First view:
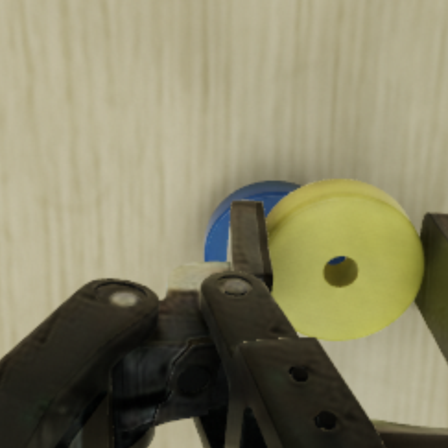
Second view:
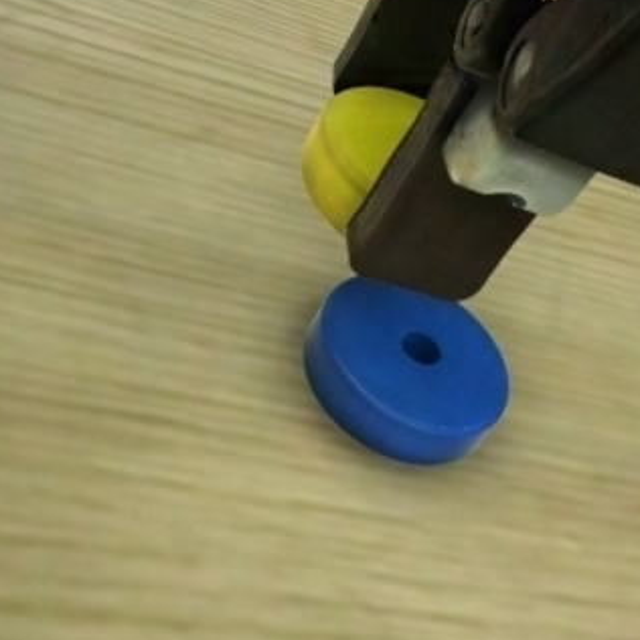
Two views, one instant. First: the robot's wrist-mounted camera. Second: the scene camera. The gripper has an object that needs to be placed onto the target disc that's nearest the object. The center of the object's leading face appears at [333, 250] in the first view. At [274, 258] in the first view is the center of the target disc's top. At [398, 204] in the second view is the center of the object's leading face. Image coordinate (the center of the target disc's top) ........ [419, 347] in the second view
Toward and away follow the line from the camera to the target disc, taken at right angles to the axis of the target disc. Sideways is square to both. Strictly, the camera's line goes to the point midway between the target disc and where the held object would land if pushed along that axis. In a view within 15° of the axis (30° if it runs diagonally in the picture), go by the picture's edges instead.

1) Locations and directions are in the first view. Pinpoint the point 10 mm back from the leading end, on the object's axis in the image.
[341, 271]

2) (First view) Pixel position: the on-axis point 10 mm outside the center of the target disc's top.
[277, 276]

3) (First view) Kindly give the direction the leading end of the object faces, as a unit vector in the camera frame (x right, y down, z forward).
[0.01, -0.34, 0.94]

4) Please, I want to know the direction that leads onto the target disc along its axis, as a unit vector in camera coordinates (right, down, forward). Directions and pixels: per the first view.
[0.03, -0.32, 0.95]

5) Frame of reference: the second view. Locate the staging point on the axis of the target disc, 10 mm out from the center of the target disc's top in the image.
[446, 310]

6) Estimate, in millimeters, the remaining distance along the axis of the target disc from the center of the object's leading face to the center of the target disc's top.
20.0 mm

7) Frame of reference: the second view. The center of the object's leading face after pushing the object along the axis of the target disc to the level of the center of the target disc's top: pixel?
[348, 284]

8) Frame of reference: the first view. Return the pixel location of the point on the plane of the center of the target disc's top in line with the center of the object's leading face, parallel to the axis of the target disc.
[322, 215]

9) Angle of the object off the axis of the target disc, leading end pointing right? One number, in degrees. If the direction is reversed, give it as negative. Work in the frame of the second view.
-1

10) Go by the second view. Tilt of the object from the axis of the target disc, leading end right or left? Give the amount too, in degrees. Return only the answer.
1 degree left

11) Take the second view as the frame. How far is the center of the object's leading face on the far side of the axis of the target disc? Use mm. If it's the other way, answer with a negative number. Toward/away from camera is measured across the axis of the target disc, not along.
3.9

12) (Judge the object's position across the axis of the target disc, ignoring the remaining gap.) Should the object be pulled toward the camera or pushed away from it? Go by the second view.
pulled

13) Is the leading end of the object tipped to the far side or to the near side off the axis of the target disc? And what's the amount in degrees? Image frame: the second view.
1 degree to the near side

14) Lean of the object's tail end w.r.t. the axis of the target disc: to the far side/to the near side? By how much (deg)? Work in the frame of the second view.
1 degree to the far side

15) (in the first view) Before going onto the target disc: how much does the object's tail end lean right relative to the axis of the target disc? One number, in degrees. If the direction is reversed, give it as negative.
0

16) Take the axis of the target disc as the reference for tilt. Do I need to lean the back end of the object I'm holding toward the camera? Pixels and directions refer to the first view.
Yes.
